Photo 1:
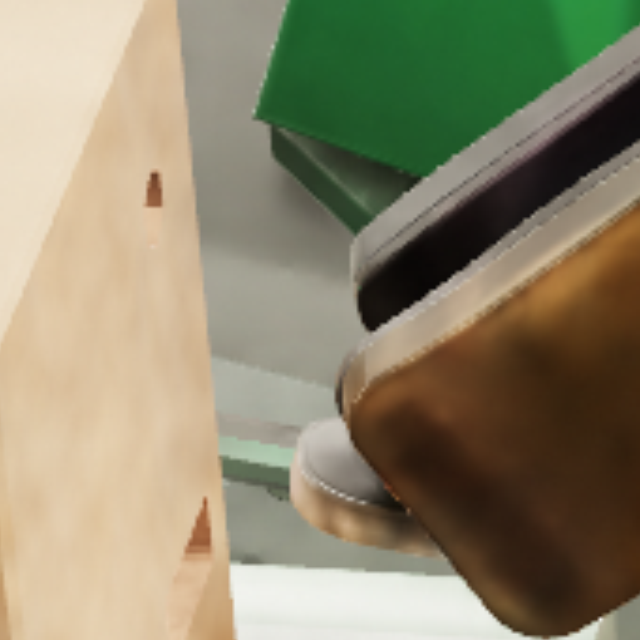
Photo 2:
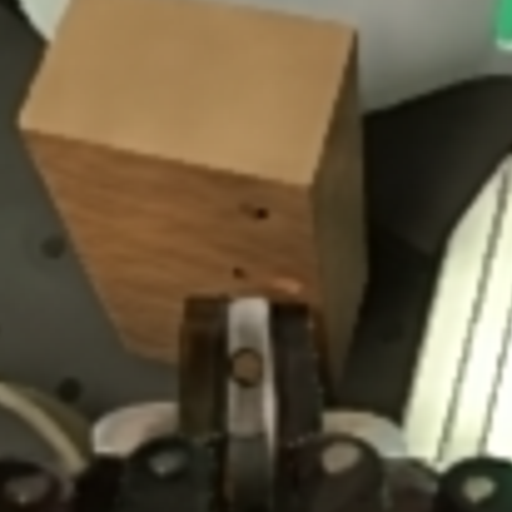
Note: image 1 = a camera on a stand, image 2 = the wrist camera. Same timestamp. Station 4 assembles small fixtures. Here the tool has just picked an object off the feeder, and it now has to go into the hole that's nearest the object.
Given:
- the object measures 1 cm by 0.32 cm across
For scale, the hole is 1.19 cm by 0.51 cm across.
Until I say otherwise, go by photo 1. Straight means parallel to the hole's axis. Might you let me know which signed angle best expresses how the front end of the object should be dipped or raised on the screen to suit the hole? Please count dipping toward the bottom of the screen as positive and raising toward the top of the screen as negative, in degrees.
+8°

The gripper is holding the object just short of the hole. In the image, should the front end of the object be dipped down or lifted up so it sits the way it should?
down

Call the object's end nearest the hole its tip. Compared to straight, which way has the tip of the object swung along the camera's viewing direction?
Toward the camera

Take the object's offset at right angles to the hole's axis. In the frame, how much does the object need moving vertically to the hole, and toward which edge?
7.1 mm, toward the bottom edge

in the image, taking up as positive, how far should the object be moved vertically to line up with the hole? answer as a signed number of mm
-7.1 mm

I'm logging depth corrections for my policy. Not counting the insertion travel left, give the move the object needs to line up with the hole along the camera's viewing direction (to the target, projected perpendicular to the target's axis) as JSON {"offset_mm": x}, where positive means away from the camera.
{"offset_mm": 5.3}

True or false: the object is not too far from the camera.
True
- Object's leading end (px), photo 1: [293, 467]
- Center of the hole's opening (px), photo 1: [190, 579]
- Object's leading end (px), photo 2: [250, 297]
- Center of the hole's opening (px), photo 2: [267, 280]
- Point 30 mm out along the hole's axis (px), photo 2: [220, 439]
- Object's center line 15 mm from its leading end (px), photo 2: [246, 386]
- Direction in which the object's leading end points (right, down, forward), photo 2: [0.03, -0.98, 0.22]
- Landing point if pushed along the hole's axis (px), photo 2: [261, 259]
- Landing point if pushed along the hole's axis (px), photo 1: [177, 461]

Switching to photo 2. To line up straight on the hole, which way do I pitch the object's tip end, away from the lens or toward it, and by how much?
Away from the lens, 15°
